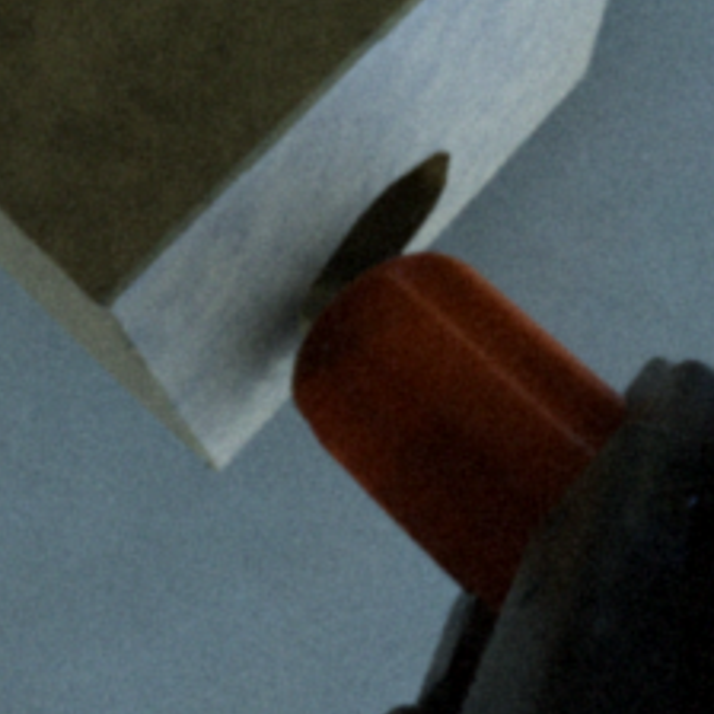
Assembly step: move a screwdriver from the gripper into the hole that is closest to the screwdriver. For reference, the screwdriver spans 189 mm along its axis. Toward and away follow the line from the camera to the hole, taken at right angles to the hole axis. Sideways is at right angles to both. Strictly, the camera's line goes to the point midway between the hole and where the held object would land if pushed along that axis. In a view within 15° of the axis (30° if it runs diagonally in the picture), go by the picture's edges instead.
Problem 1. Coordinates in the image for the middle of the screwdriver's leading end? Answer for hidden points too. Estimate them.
x=366, y=328

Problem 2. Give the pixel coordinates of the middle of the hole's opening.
x=376, y=245

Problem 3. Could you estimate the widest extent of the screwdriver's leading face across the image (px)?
203

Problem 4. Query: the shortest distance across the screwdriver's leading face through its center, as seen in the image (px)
101

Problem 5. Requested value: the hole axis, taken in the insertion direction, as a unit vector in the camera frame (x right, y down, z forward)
[-0.78, -0.59, 0.22]

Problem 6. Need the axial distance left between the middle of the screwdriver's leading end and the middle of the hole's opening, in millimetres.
6.1

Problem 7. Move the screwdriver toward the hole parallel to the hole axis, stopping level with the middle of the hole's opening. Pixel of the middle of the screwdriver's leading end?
x=331, y=298

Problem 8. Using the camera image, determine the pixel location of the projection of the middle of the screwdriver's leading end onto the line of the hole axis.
x=411, y=274

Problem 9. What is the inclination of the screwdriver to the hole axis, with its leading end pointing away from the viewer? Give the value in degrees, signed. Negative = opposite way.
18

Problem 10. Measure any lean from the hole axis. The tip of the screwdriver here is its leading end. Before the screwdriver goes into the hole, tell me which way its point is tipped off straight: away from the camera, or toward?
Away
